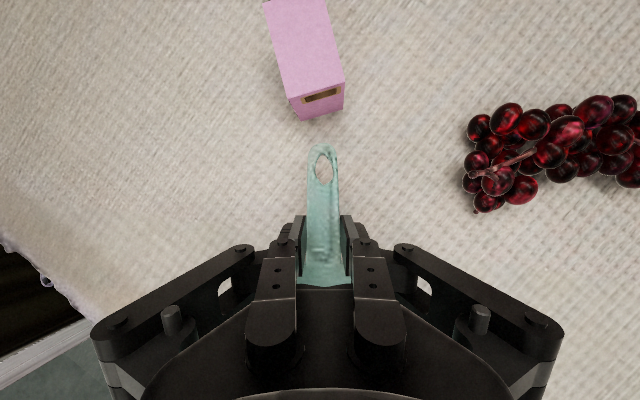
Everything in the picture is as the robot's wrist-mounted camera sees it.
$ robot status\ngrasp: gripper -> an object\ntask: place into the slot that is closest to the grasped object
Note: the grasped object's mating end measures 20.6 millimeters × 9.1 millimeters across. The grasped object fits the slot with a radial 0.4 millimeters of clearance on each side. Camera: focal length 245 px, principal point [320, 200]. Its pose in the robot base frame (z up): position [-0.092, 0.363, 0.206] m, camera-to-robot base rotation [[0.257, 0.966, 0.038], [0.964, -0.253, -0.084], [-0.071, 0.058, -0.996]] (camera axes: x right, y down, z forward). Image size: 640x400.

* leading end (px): [322, 143]
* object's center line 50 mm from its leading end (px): [323, 220]
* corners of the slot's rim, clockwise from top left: [304, 97], [337, 87], [337, 93], [306, 102]
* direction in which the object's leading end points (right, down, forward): [-0.01, -1.00, -0.04]
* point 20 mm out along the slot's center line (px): [328, 125]
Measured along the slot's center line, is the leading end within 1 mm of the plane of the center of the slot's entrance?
no
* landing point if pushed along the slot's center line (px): [310, 97]
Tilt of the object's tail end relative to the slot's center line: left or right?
left
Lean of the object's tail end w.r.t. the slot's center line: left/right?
left
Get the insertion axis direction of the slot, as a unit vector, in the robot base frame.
[-1.00, 0.00, 0.00]
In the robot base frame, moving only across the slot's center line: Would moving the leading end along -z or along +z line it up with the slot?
-z
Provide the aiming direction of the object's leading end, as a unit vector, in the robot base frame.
[-0.97, 0.24, -0.02]
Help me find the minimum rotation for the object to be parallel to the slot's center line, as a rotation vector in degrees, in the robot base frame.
[0, 1, 14]
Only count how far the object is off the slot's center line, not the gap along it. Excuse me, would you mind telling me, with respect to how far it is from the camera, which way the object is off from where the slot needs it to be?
Too near the camera
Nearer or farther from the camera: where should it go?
farther
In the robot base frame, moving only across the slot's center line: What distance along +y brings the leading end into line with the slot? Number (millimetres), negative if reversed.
6.8
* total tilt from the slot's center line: 14 degrees
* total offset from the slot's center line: 7.3 mm
